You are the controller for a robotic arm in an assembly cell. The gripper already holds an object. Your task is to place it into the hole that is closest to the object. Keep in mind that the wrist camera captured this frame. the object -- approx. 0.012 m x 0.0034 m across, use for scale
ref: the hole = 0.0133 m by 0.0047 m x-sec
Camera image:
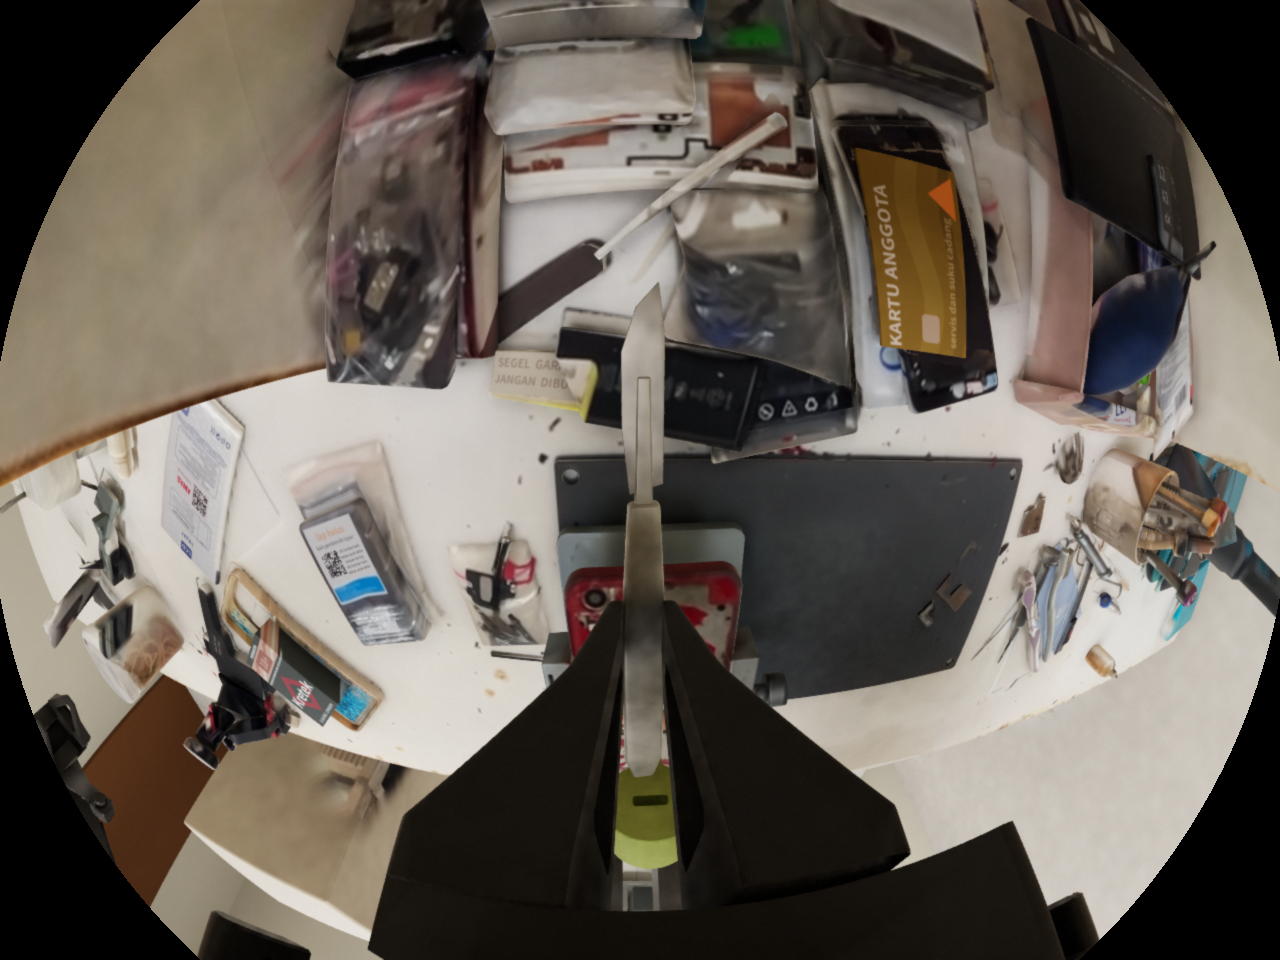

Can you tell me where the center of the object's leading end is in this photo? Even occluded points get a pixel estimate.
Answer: (643, 773)
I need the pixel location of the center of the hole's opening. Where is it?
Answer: (650, 800)
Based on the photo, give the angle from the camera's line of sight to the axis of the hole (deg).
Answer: 29°
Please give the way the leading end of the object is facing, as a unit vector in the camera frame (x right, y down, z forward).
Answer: [0.00, 0.94, 0.33]
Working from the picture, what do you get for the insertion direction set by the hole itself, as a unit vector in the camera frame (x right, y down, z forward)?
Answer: [0.01, 0.94, 0.34]
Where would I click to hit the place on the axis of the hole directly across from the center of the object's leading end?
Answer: (650, 773)
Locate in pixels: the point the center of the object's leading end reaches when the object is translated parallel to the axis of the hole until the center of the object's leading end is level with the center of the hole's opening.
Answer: (643, 800)
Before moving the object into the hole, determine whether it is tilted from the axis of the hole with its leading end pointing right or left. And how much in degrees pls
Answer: 0°
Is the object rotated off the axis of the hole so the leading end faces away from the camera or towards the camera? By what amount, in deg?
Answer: Towards, 1°
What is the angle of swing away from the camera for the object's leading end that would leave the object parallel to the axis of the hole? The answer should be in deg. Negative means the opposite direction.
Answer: 1
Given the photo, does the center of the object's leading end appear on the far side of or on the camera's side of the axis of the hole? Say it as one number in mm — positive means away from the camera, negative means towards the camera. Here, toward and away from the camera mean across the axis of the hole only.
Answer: 0
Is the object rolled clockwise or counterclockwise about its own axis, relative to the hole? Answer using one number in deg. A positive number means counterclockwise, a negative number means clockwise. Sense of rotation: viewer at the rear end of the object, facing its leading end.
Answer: 7
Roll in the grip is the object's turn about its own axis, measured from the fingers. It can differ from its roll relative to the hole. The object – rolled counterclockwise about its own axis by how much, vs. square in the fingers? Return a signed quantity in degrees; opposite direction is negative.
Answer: 8
